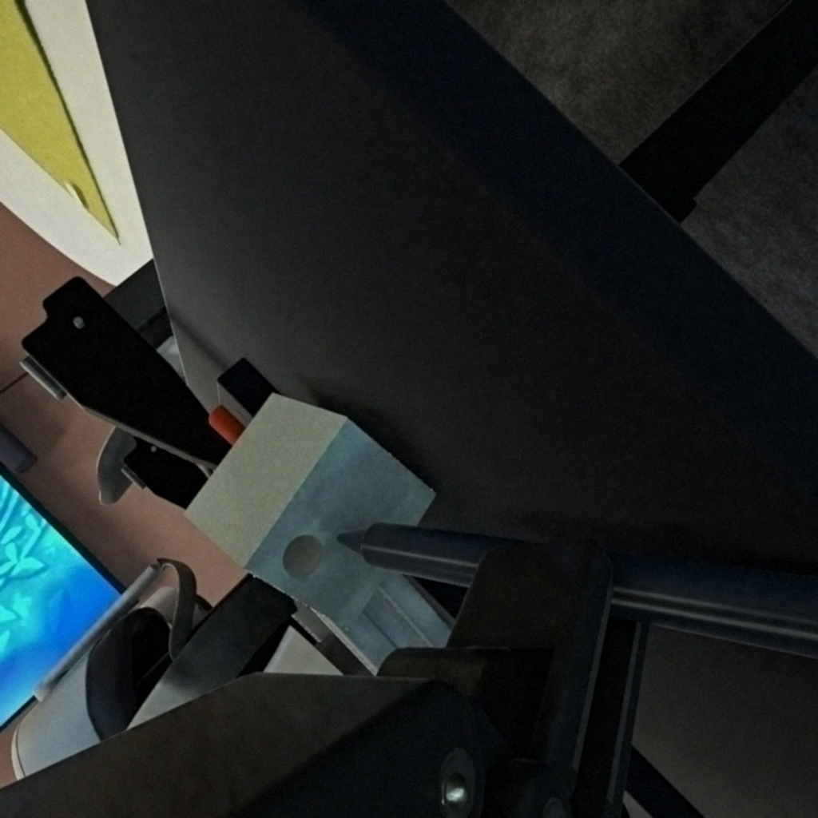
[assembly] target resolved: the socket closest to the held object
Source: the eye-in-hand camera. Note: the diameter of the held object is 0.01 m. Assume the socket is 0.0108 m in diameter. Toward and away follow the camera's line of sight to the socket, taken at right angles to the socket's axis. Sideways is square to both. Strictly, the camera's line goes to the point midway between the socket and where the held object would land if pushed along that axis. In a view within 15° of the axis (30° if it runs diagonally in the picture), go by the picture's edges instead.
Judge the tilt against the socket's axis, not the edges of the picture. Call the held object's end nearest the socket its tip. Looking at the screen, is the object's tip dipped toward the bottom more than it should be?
Yes
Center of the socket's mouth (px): (303, 556)
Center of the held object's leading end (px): (339, 538)
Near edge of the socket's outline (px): (287, 546)
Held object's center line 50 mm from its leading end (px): (507, 565)
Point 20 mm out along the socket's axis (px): (344, 586)
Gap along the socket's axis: 9.4 mm
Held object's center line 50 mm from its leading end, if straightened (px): (480, 626)
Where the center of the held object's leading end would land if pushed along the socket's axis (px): (320, 526)
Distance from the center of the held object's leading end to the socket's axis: 8.2 mm
